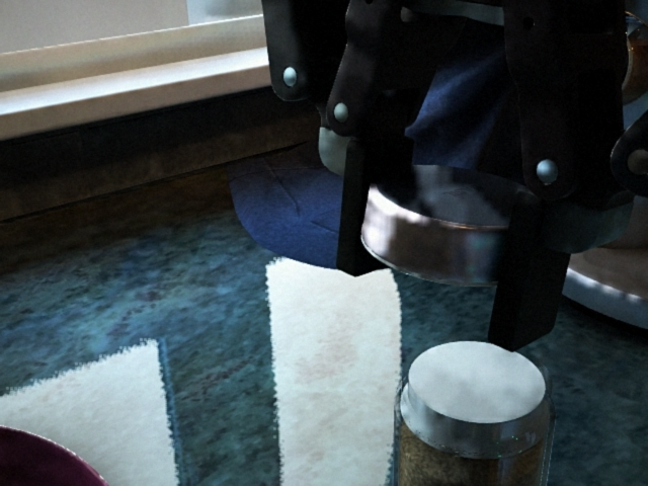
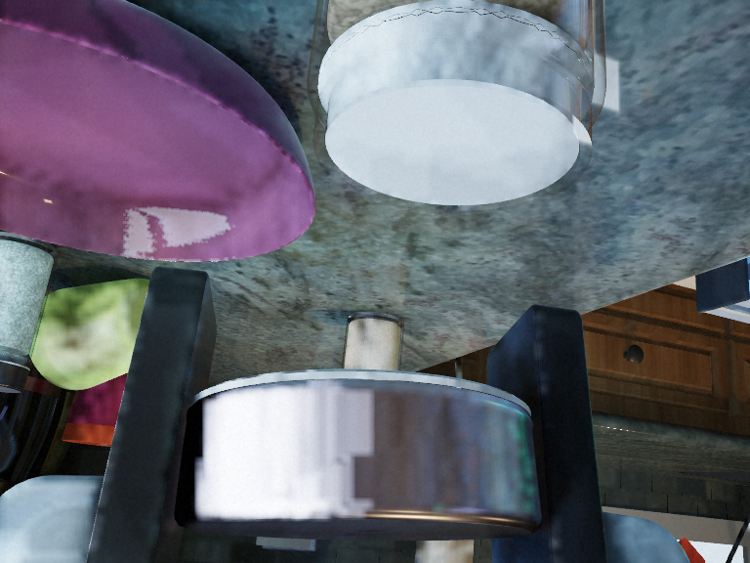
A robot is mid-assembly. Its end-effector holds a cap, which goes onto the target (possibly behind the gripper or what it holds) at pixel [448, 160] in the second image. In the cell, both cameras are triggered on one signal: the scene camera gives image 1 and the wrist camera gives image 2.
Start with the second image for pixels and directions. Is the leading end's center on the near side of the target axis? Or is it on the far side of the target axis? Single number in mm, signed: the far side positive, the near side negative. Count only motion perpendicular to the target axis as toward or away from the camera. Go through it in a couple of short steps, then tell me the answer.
The second image: leading end at (359, 415), target at (448, 160)
The first image: leading end at (447, 246), target at (476, 375)
Let g be the gap along the axis, d the offset away from the second image's camera, and s the offset to the right in the second image
s ≈ -9.2 mm
In the second image it looks 33.8 mm out along the axis: 0.88 g + 0.48 d + 0.02 s = 33.8
In the first image it looks 31.6 mm out along the axis: 0.81 g - 0.54 d - 0.22 s = 31.6
Solving: g = 37.7 mm, d = 1.7 mm
=> 1.7
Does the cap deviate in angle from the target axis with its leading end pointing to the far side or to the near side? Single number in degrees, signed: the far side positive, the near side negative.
6
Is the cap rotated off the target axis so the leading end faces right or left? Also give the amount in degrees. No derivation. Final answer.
Left, 5°
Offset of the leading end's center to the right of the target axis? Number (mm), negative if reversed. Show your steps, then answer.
Leading end at (359, 415), target at (448, 160)
Gap along the axis ≈ 37.7 mm
Pushed straight on, it lands at (385, 161)
Its miss has a component of 62.3 px left
Scale that way ≈ 6.76 px/mm
Offset = 62.3 / 6.76 = 9.2 mm
=> -9.2
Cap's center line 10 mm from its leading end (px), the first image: (454, 210)
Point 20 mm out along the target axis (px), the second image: (439, 290)
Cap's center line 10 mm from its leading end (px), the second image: (357, 494)
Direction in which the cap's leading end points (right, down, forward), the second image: [0.01, -0.92, 0.40]
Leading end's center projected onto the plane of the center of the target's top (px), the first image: (442, 368)
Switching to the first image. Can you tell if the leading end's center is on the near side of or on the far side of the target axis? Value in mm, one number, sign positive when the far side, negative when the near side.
1.9
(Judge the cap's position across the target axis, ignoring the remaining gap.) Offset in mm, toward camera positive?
-1.9 mm
